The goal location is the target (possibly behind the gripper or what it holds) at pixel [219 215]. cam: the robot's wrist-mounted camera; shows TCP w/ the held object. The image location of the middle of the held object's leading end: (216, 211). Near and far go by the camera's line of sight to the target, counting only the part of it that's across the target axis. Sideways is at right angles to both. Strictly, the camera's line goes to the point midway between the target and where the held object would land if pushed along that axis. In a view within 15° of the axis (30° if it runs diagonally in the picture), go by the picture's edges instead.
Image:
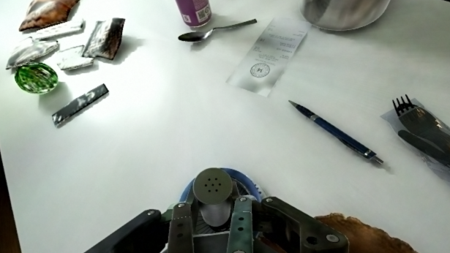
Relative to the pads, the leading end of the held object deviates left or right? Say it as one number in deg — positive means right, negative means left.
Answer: -1

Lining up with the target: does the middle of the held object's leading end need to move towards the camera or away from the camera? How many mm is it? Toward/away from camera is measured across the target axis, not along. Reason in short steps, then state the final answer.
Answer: Leading end at (216, 211), target at (219, 215)
Gap along the axis ≈ 5.0 mm
Pushed straight on, it lands at (217, 212)
Its miss has a component of 3.4 px away from the camera
Scale that way ≈ 0.85 px/mm
Offset = 3.4 / 0.85 = 4.0 mm
Answer: Towards, 4.0 mm

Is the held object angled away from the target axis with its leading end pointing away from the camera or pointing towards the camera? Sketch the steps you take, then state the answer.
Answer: Leading end at (216, 211)
50 mm back along its center line: (214, 196)
If it were straight, that would be at (202, 204)
The difference has a component of 6.8 px towards the camera
At about 1.04 px/mm, that's 6.8 / 1.04 = 6.5 mm
Its rear end leans asin(6.5 / 50) = 7° that way, so its leading end points away from the camera
Answer: Away

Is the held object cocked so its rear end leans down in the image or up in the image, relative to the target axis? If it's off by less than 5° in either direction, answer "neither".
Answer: Up

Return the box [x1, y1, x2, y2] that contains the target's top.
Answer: [206, 202, 232, 230]

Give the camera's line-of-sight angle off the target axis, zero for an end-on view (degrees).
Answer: 15°

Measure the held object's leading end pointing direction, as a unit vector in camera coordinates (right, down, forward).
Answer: [-0.06, 0.57, 0.82]
